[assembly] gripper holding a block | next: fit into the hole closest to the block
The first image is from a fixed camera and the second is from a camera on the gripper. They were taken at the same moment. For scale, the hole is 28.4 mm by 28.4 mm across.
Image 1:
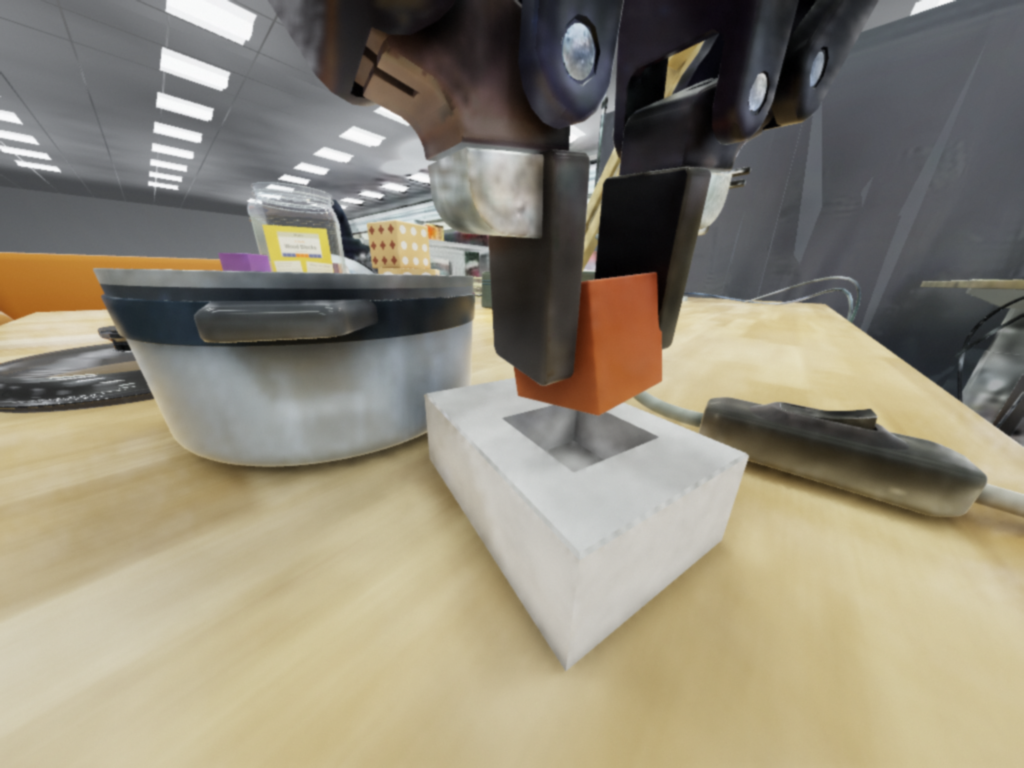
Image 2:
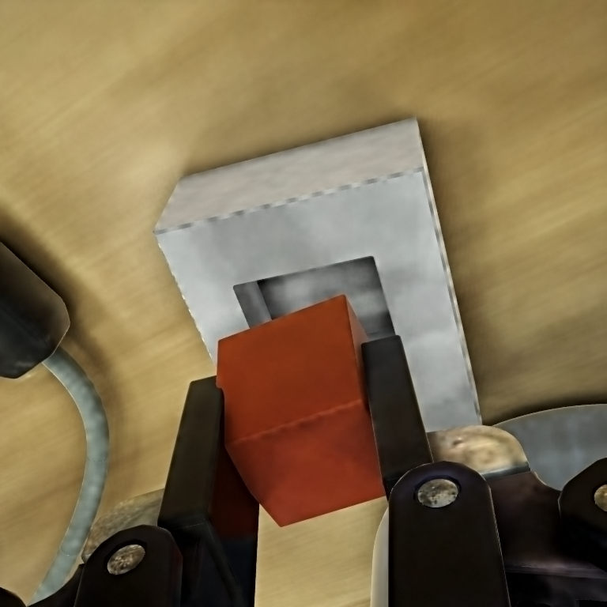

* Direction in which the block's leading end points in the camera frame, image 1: [0.14, 0.95, 0.26]
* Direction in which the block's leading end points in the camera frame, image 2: [-0.06, -0.65, 0.76]
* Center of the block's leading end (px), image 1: (587, 389)
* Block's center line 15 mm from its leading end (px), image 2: (312, 421)
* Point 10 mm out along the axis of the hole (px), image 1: (580, 390)
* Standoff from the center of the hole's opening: 10 mm
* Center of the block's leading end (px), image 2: (307, 360)
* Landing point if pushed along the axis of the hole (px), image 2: (310, 329)
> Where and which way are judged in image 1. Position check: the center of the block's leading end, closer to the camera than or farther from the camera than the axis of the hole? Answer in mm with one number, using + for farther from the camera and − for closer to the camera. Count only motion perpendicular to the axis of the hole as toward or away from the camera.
1
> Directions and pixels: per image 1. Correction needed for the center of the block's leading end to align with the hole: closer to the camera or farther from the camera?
Closer
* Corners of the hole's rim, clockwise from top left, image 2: (231, 285), (373, 255), (405, 369), (276, 393)
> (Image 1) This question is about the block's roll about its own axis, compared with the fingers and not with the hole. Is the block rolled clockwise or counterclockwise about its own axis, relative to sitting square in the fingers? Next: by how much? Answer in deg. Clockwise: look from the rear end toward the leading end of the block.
9 deg counterclockwise
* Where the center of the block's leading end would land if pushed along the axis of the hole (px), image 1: (583, 425)
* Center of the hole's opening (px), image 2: (321, 329)
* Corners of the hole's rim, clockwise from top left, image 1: (501, 418), (578, 398), (659, 437), (573, 472)
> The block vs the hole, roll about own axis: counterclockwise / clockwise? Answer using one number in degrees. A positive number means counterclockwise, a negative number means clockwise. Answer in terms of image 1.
7
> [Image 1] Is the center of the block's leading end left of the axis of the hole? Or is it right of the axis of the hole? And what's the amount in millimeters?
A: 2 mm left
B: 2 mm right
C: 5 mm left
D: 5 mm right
B
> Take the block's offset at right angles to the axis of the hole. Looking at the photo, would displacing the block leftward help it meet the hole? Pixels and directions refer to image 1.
Yes
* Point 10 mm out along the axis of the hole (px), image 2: (318, 360)
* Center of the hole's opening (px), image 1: (576, 427)
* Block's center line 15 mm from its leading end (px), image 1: (582, 329)
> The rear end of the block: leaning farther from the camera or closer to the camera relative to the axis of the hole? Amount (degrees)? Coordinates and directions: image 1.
1 deg farther
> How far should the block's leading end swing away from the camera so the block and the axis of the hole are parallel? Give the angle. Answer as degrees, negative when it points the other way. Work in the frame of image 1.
1
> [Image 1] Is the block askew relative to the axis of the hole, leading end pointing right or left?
Right
